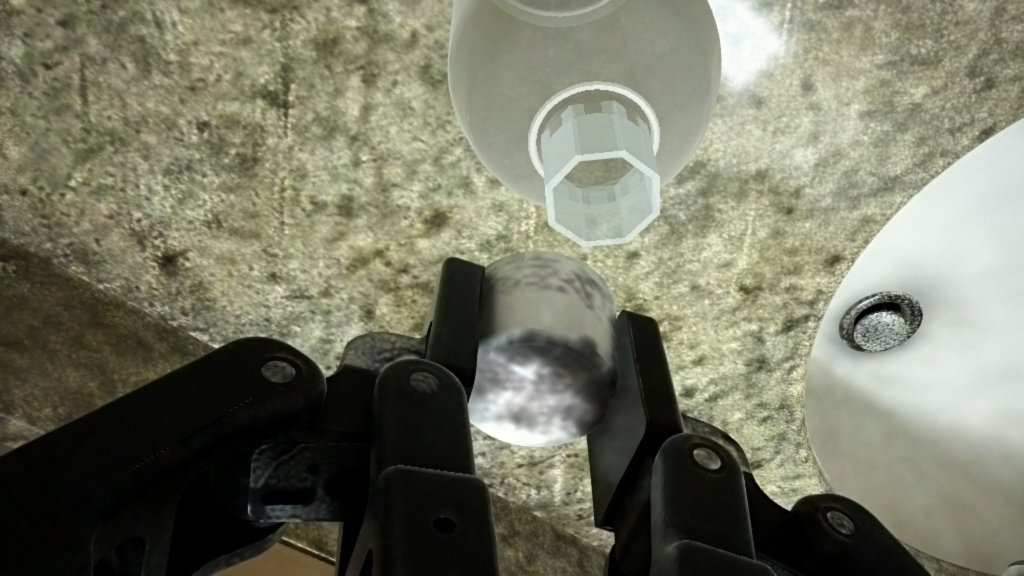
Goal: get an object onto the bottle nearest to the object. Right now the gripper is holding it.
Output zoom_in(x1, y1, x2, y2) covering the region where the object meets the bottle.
zoom_in(360, 10, 780, 430)
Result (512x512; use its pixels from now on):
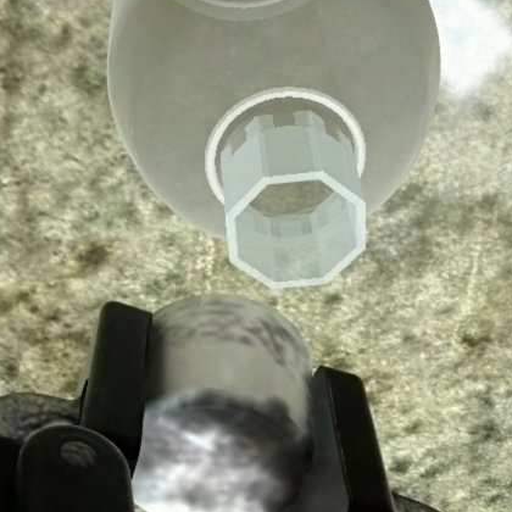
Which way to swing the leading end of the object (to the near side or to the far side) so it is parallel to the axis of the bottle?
Near side
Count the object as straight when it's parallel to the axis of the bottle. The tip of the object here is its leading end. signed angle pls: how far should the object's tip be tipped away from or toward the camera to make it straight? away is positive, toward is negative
-3°
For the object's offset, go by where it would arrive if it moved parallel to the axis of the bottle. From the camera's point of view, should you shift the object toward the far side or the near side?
The near side
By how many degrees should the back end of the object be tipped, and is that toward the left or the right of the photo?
4°, toward the right.
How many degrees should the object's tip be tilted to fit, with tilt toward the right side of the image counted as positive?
-4°
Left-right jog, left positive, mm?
-14.0 mm
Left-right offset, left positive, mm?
14.0 mm
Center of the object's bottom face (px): [218, 369]
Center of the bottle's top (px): [296, 233]
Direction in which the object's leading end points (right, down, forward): [0.07, -0.61, 0.79]
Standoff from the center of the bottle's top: 16.4 mm
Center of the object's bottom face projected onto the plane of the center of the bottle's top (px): [215, 303]
